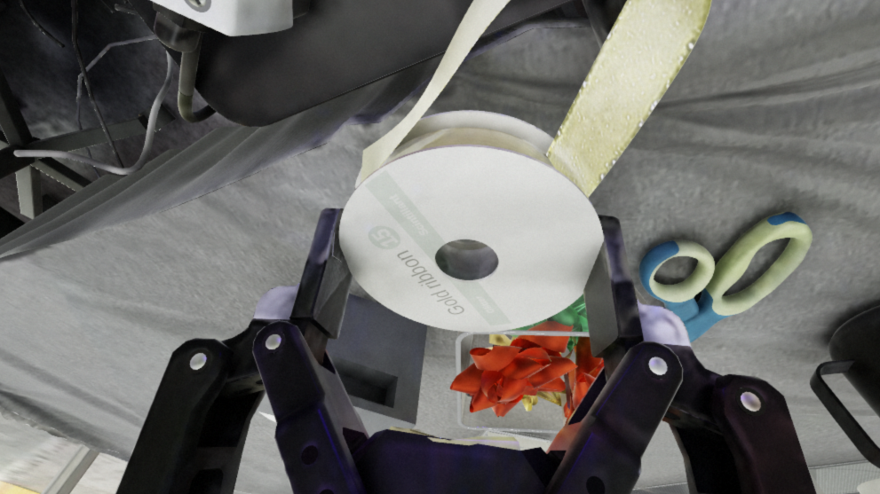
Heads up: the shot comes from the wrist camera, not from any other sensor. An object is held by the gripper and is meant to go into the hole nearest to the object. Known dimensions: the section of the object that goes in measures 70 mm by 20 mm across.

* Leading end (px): (433, 306)
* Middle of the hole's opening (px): (343, 375)
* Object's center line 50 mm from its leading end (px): (475, 221)
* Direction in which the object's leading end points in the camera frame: [-0.29, 0.67, 0.69]
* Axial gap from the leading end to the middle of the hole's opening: 105.3 mm
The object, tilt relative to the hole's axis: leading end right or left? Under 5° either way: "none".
Right
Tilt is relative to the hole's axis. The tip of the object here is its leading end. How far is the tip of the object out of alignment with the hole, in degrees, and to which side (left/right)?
11 degrees, right
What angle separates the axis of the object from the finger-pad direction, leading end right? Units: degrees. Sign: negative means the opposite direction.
-19
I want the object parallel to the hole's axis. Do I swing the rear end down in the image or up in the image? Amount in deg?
Up, 4°
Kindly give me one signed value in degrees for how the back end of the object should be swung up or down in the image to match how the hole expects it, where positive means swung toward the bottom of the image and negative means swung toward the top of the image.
-4°
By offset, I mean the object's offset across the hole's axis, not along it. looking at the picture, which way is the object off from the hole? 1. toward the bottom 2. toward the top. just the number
1
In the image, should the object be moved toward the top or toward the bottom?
Top
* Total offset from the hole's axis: 19.9 mm
